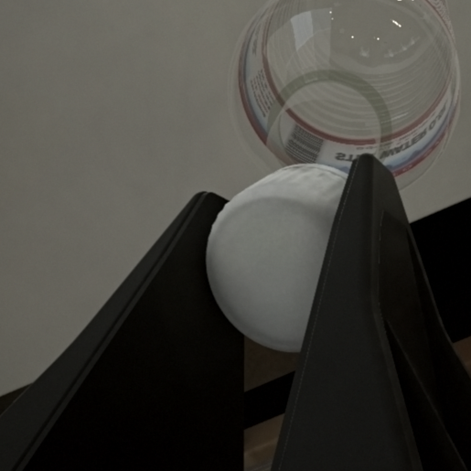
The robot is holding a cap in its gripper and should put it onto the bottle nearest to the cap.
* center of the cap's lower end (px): (312, 243)
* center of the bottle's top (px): (328, 132)
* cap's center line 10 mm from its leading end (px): (293, 261)
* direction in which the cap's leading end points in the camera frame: [0.32, -0.16, 0.93]
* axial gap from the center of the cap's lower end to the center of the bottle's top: 47.3 mm
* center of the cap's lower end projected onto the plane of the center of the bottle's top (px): (340, 146)
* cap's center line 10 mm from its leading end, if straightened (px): (304, 273)
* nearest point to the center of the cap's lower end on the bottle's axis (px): (297, 224)
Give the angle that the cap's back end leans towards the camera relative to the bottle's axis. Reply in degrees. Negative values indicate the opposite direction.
7
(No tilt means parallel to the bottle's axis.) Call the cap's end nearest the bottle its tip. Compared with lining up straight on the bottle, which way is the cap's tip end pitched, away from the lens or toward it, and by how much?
Away from the lens, 7°
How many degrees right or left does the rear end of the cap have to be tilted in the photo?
13° right.
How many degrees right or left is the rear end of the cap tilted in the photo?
13° left.
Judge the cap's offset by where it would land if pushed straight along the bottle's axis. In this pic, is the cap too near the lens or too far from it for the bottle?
Too far
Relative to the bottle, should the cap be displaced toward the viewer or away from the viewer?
Toward the viewer
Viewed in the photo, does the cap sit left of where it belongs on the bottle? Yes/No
No
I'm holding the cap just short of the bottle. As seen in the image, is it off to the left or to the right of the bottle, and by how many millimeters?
To the right, 3.6 mm
